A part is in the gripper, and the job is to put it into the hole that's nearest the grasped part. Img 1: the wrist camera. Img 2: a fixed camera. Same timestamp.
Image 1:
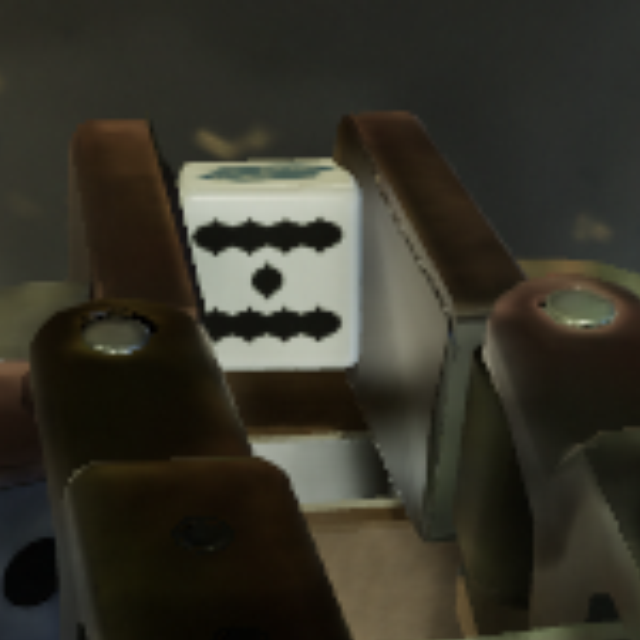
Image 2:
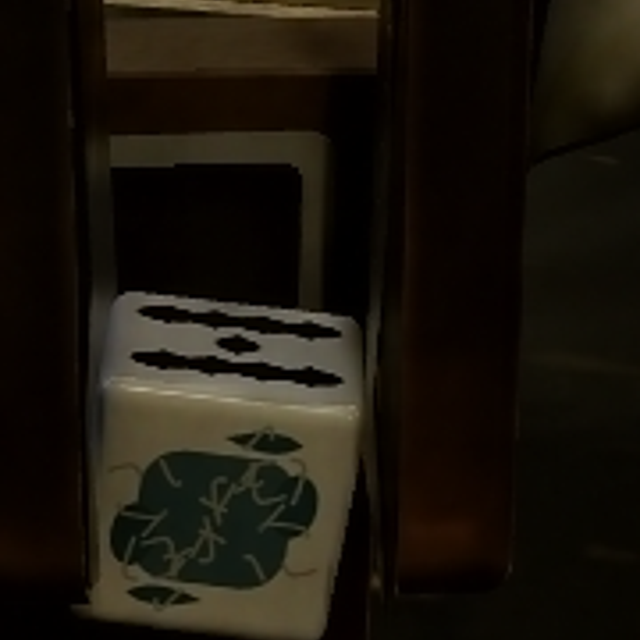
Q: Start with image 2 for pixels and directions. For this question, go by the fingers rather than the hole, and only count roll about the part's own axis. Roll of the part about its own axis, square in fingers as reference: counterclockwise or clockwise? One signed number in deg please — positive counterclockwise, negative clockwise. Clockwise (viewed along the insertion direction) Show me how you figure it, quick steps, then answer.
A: Across its leading end, its midline runs from (97, 398) to (341, 432)
Square in the fingers, that would run from (96, 417) to (343, 413)
So it's rolled about 10° clockwise
=> -10
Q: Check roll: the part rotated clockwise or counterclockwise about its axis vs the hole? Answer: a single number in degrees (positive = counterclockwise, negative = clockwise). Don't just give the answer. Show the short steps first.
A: Across its leading end, its midline runs from (97, 398) to (341, 432)
Matched to the hole, that would run from (96, 415) to (343, 416)
So it's rolled about 8° clockwise
=> -8
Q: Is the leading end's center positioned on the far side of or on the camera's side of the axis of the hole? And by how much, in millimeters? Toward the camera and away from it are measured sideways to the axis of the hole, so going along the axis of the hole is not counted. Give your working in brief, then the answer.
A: Image 2: leading end at (219, 415), hole at (164, 297)
Image 1: leading end at (266, 350), hole at (316, 469)
Let g be the gap along the axis, d the offset away from image 2's camera, and s the offset to the right in image 2
s ≈ 4.1 mm
In image 2 it looks 7.1 mm out along the axis: 0.36 g + 0.93 d - 0.03 s = 7.1
In image 1 it looks 10.5 mm out along the axis: 0.96 g + 0.29 d - 0.03 s = 10.5
Solving: g = 9.9 mm, d = 3.9 mm
=> far side, 3.9 mm
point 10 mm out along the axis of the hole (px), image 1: (318, 358)
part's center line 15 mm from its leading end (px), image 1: (265, 181)
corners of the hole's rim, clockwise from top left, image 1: (201, 445), (394, 436), (441, 495), (228, 507)
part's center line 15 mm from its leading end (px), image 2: (215, 516)
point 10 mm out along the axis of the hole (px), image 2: (158, 354)
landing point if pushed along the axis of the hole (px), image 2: (222, 356)
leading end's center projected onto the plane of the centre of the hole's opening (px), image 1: (264, 458)
